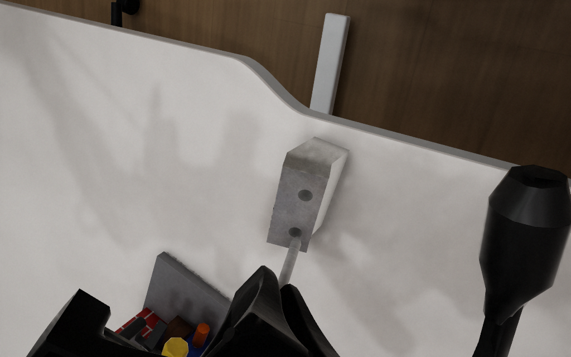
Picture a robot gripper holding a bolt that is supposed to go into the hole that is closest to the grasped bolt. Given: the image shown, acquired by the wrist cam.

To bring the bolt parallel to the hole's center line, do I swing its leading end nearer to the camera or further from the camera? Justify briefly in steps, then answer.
Leading end at (297, 237)
30 mm back along its center line: (284, 279)
If it were straight, that would be at (288, 276)
The difference has a component of 4.9 px further from the camera
At about 1.22 px/mm, that's 4.9 / 1.22 = 4.0 mm
Its tail end leans asin(4.0 / 30) = 8° that way, so its leading end points nearer to the camera
So: further

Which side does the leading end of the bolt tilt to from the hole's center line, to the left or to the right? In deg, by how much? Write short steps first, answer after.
Leading end at (297, 237)
30 mm back along its center line: (284, 279)
If it were straight, that would be at (288, 276)
The difference has a component of 4.0 px to the left
At about 1.86 px/mm, that's 4.0 / 1.86 = 2.2 mm
Its tail end leans asin(2.2 / 30) = 4° that way, so its leading end points to the right
So: 4 degrees right

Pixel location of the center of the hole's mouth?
(295, 232)

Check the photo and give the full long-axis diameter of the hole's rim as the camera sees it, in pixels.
14

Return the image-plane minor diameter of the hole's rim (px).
10

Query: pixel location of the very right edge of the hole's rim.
(302, 234)

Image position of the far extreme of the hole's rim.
(294, 237)

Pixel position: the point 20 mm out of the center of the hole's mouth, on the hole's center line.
(289, 256)

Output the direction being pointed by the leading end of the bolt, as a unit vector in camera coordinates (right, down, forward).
[0.27, -0.66, 0.70]

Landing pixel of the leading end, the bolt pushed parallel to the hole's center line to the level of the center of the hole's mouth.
(298, 233)

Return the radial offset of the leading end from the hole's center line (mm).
2.2
